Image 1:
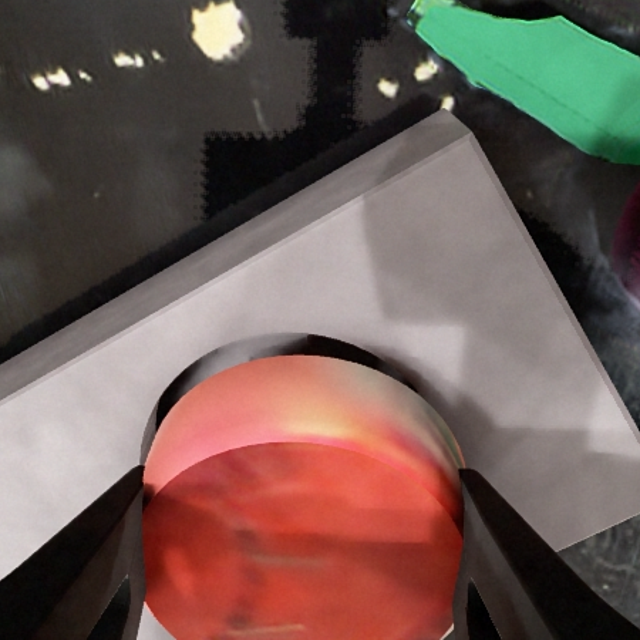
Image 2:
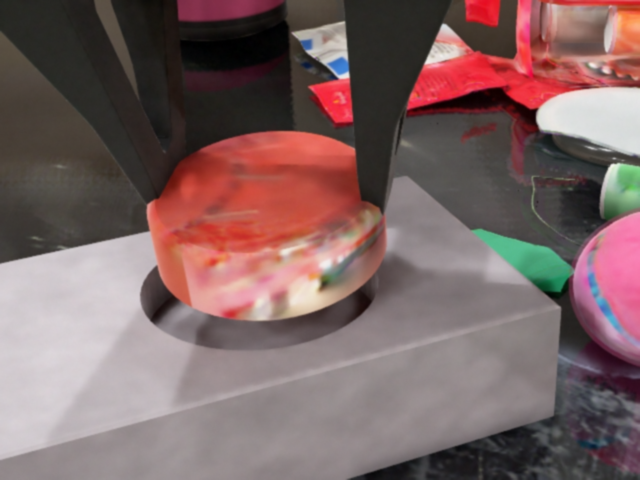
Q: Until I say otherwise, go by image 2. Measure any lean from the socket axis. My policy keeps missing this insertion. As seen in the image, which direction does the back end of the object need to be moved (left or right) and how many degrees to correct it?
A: Right, 3 degrees
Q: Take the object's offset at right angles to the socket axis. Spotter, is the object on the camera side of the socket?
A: No
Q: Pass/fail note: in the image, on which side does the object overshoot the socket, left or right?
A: Right
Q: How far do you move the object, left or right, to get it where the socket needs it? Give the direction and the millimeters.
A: 3.6 mm left
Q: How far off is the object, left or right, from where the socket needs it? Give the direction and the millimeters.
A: 3.6 mm right
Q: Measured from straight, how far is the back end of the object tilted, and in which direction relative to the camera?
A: 7°, toward the camera
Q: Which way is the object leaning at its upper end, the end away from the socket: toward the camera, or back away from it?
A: Toward the camera
